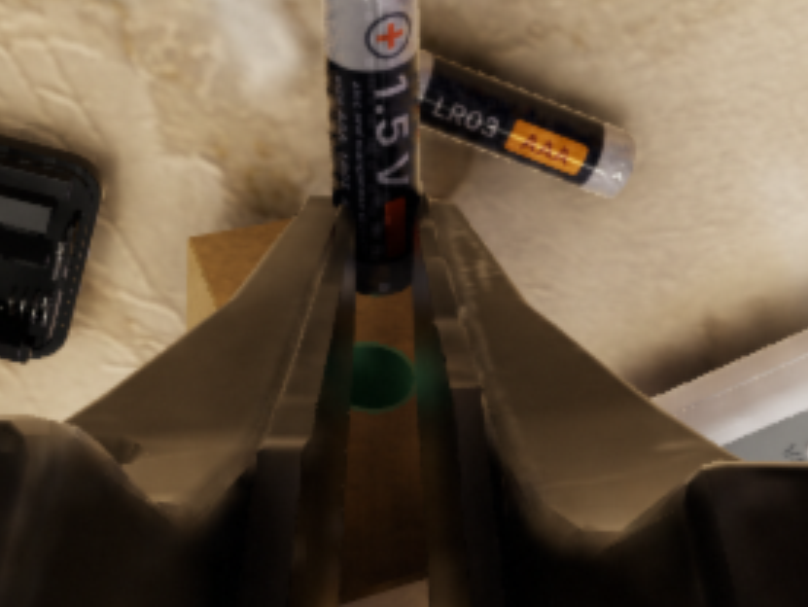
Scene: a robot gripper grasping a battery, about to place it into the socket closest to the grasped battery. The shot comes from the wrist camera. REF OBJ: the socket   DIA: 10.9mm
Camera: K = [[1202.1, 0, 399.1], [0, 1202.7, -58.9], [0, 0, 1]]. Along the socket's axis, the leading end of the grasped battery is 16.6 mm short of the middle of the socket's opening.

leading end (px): (379,266)
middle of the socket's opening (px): (370,376)
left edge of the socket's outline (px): (327,371)
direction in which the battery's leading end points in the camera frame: [0.02, 0.87, 0.50]
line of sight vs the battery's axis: 45 degrees
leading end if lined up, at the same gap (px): (381,269)
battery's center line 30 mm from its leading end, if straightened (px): (400,48)
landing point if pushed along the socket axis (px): (368,373)
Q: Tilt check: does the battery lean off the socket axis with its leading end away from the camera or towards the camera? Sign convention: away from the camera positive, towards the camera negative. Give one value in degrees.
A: 7
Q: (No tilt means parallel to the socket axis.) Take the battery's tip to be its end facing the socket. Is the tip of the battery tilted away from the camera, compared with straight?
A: Yes
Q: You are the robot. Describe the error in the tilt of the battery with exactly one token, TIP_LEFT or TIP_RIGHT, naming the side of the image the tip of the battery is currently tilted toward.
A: TIP_RIGHT
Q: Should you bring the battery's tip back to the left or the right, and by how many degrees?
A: The left, 6°
